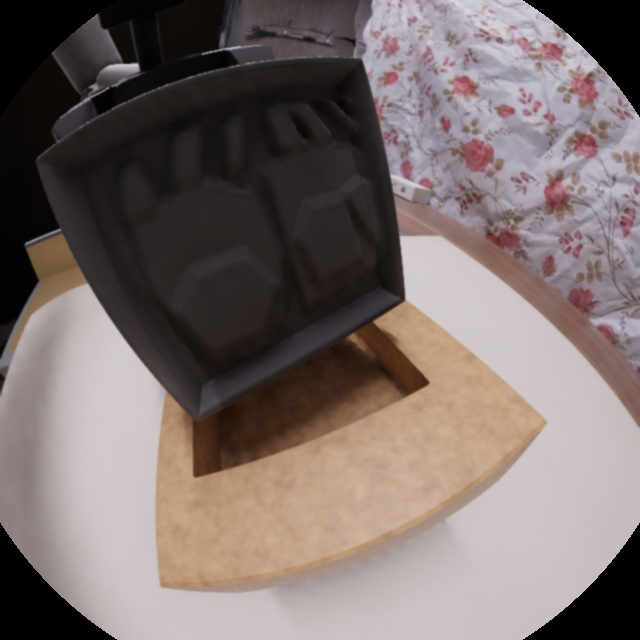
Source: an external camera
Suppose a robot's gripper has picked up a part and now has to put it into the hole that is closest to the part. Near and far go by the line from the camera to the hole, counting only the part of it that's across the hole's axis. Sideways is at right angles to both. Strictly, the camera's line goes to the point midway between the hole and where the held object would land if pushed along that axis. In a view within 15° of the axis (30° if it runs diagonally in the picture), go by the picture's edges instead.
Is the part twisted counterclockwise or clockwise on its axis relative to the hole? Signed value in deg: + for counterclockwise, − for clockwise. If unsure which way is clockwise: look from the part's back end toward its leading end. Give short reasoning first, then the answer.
Across its leading end, its midline runs from (185,354) to (344,269)
Matched to the hole, that would run from (185,344) to (352,274)
So it's rolled about 11° counterclockwise
=> 11
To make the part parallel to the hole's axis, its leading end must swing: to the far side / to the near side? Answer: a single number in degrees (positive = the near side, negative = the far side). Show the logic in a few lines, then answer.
Leading end at (267,309)
50 mm back along its center line: (199,133)
If it were straight, that would be at (206,131)
The difference has a component of 0.8 px to the near side
At about 0.88 px/mm, that's 0.8 / 0.88 = 0.9 mm
Its back end leans asin(0.9 / 50) = 1° that way, so its leading end points to the far side
=> 1
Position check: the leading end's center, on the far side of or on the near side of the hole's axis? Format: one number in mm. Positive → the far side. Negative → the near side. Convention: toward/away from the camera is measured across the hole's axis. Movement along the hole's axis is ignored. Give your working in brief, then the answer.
Leading end at (267,309), hole at (282,357)
Gap along the axis ≈ 12.3 mm
Pushed straight in, it lands at (280,341)
Its miss has a component of 15.2 px to the far side
Scale that way ≈ 2.05 px/mm
Offset = 15.2 / 2.05 = 7.4 mm
=> 7.4
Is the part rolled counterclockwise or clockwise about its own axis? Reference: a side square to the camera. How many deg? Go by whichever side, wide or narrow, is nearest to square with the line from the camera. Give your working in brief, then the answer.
Across its leading end, its midline runs from (185,354) to (344,269)
Square to the camera, that would run from (185,346) to (350,273)
So it's rolled about 8° counterclockwise
=> 8° counterclockwise
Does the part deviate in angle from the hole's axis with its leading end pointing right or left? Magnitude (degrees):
2° right
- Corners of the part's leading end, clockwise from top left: (181,315), (306,252), (406,301), (197,424)
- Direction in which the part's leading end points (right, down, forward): [0.24, 0.78, 0.58]
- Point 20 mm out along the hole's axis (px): (258,298)
